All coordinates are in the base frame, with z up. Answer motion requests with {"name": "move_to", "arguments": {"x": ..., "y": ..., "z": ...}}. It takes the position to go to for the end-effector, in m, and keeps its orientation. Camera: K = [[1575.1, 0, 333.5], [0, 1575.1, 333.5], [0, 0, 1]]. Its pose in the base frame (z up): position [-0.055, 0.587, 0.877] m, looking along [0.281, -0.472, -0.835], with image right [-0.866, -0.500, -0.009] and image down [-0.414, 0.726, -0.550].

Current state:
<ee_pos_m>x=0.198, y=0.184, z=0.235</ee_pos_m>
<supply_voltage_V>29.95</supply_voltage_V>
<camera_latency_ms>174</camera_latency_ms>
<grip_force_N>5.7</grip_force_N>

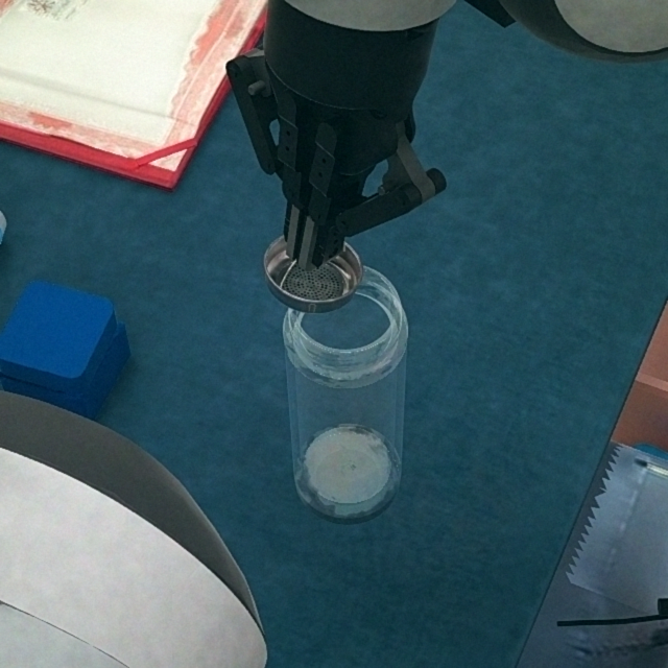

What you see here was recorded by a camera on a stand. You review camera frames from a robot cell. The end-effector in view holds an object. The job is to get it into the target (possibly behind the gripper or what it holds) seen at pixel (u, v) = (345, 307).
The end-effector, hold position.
{"name": "move_to", "arguments": {"x": 0.198, "y": 0.184, "z": 0.235}}
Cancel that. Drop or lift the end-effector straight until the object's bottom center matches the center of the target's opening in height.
{"name": "move_to", "arguments": {"x": 0.198, "y": 0.184, "z": 0.219}}
